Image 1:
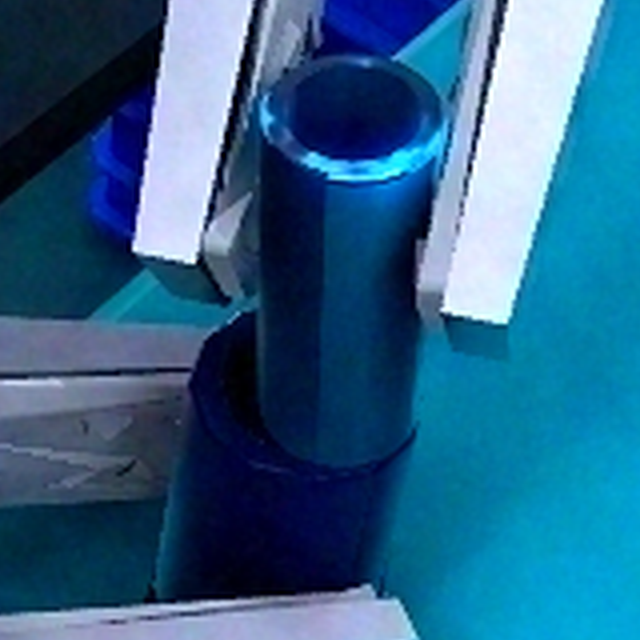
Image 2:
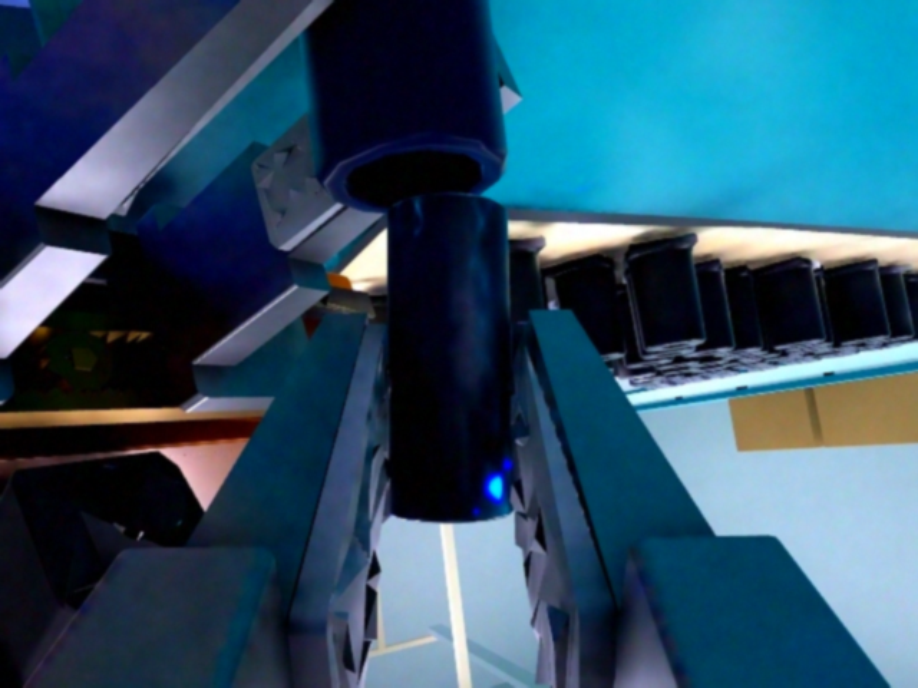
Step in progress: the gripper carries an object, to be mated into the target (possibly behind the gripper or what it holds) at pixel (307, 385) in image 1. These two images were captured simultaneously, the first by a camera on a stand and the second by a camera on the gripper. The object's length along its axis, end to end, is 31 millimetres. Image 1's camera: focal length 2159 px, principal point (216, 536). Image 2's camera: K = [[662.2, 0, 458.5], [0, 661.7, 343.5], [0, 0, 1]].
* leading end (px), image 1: (339, 406)
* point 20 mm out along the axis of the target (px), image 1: (344, 206)
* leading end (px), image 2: (447, 210)
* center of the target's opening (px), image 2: (414, 182)
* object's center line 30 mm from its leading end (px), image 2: (451, 503)
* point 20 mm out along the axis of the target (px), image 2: (438, 380)
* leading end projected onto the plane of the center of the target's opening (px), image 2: (444, 191)
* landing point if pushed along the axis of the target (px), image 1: (335, 424)

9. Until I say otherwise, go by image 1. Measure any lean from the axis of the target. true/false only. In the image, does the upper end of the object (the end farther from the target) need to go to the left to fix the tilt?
false

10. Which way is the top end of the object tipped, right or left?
It's tipped left.

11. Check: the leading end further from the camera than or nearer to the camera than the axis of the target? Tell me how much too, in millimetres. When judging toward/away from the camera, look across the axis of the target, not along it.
nearer, 3.4 mm

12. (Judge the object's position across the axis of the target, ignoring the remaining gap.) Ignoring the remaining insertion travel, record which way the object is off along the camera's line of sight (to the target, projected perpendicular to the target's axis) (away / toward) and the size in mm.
Toward, 3.4 mm

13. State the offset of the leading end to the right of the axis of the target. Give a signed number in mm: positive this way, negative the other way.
2.8

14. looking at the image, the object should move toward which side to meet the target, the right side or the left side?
the left side

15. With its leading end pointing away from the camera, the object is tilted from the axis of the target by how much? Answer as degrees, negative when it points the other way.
2

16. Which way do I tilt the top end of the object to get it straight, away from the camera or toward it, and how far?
Away from the camera, 2 degrees
